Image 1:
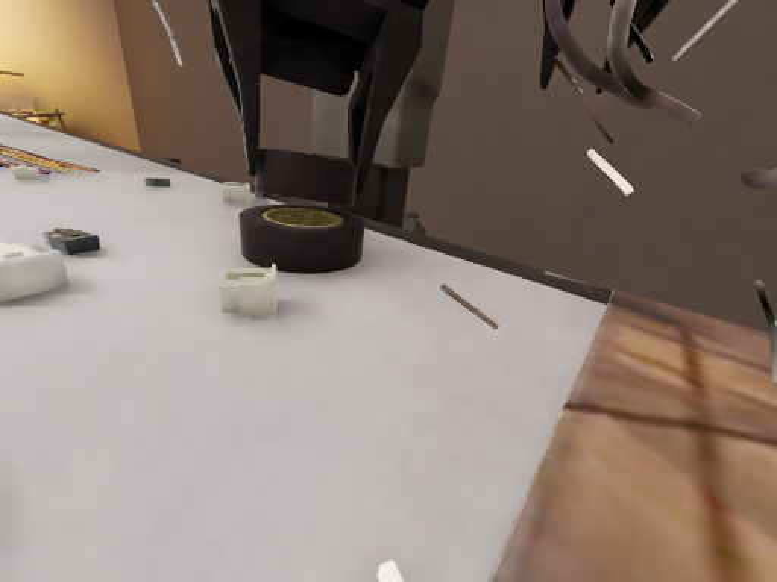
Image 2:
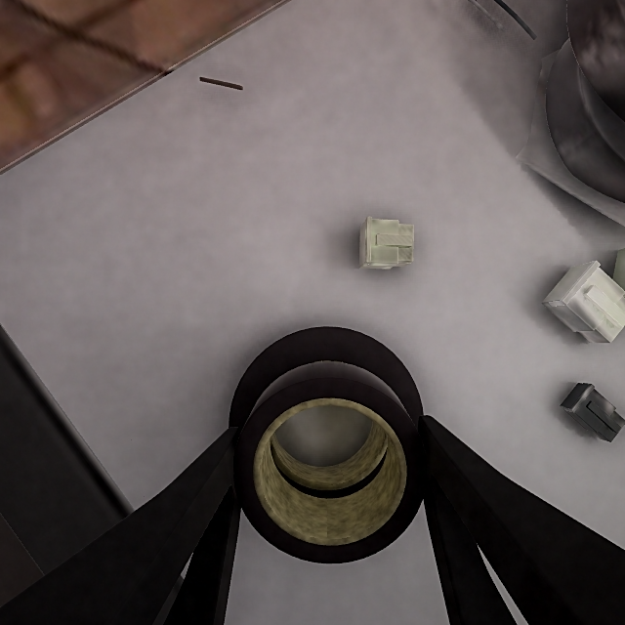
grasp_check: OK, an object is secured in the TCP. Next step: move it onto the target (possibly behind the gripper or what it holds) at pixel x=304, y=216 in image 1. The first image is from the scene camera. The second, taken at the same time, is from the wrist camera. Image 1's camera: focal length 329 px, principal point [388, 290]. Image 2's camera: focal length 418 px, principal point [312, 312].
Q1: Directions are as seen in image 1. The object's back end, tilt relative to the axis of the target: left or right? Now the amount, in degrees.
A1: right, 4°
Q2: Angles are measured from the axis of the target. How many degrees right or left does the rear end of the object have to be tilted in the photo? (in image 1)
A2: 4° left.
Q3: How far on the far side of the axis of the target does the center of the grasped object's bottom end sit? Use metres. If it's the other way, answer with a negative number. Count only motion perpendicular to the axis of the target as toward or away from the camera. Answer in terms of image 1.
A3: 0.003
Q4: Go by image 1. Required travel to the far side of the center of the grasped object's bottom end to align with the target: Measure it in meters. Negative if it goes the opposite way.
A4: -0.003
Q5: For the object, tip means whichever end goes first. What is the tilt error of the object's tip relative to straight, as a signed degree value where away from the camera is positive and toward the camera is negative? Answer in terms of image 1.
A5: -10°
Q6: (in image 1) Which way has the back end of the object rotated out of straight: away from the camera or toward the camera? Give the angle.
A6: Away from the camera, 10°
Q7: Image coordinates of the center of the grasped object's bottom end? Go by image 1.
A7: [305, 199]
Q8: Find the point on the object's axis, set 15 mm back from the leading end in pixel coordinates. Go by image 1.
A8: [308, 168]
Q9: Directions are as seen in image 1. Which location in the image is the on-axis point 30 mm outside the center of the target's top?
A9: [305, 152]
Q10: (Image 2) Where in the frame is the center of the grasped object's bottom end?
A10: [328, 442]
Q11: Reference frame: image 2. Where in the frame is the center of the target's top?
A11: [328, 425]
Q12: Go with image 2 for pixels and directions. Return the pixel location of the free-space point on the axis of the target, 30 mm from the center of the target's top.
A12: [341, 450]
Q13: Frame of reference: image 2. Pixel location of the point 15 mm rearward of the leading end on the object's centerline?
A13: [329, 465]
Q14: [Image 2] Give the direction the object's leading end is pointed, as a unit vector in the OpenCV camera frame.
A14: [0.03, -0.10, 0.99]
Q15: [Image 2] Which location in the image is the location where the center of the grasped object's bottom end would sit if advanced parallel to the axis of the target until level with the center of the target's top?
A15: [325, 435]
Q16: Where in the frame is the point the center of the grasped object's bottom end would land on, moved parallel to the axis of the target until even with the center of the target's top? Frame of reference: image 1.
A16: [305, 214]
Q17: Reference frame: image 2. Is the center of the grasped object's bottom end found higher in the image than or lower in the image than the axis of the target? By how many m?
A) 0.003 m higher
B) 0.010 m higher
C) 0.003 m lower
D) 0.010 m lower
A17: C
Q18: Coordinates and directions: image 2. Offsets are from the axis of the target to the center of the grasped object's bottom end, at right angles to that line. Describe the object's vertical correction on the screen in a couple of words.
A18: Move it up
